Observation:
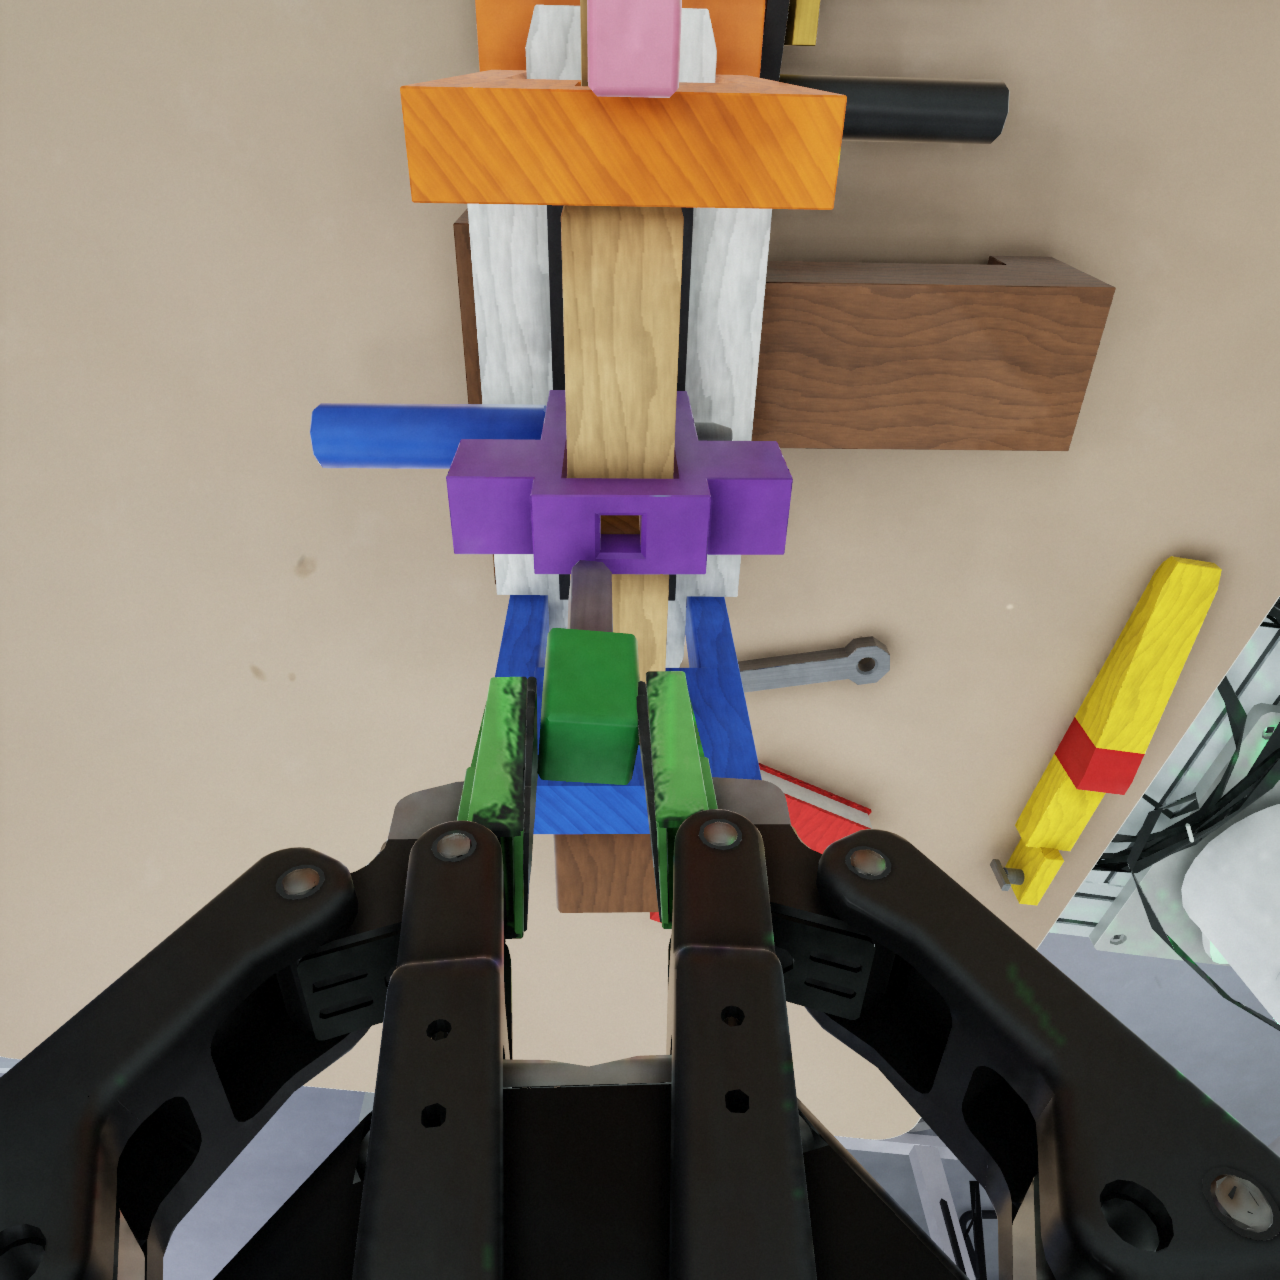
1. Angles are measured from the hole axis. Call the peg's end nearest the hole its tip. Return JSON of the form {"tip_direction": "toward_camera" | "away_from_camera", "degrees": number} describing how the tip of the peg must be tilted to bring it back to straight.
{"tip_direction": "away_from_camera", "degrees": 6.6}
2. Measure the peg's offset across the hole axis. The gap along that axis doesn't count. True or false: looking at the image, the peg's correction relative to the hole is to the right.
True
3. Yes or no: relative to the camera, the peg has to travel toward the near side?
Yes
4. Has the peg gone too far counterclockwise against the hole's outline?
No
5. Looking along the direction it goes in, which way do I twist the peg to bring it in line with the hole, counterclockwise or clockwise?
Twist it 6.5° counterclockwise.
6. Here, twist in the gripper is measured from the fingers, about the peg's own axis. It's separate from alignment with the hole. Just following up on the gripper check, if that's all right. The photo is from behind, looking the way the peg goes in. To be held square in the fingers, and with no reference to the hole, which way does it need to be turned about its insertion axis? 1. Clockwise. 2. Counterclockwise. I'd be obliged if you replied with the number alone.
2
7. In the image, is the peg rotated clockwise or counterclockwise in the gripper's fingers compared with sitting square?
clockwise
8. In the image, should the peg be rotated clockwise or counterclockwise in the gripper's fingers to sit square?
counterclockwise
